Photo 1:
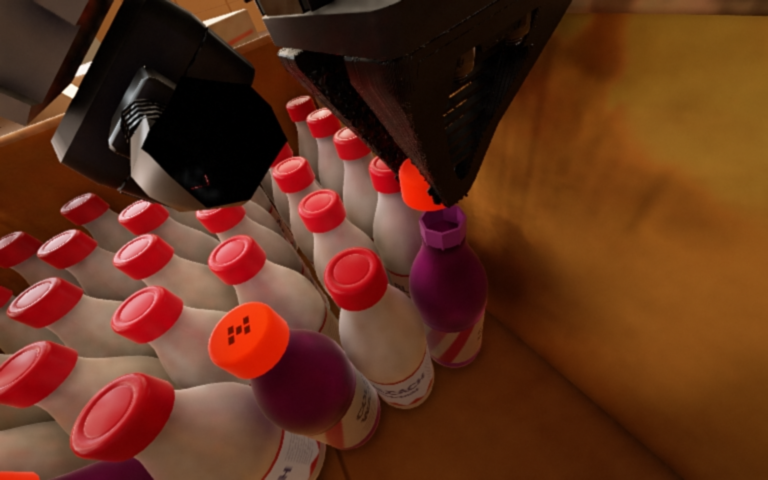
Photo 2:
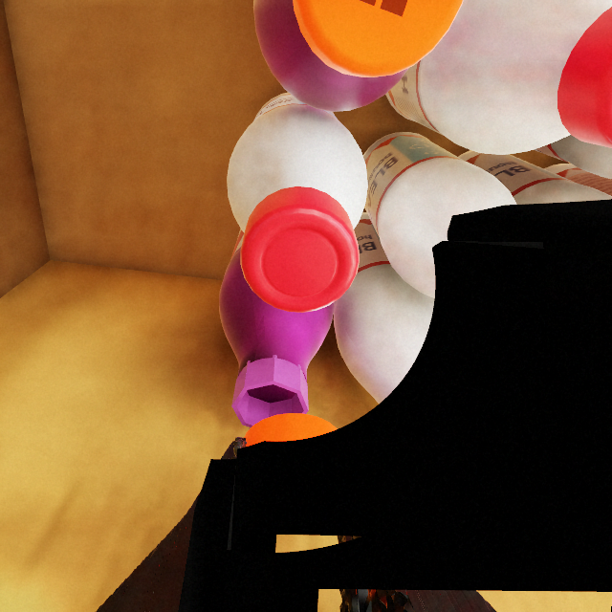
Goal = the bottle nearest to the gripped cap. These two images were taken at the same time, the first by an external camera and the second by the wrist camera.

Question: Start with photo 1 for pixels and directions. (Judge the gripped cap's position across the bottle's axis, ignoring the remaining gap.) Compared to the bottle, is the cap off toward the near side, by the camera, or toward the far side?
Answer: Toward the far side, 6.3 mm.
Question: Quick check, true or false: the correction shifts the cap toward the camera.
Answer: True
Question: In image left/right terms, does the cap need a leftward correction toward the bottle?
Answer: No
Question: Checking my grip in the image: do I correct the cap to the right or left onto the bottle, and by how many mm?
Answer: Right, 4.3 mm
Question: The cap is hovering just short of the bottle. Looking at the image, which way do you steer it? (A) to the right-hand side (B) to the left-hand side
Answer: A
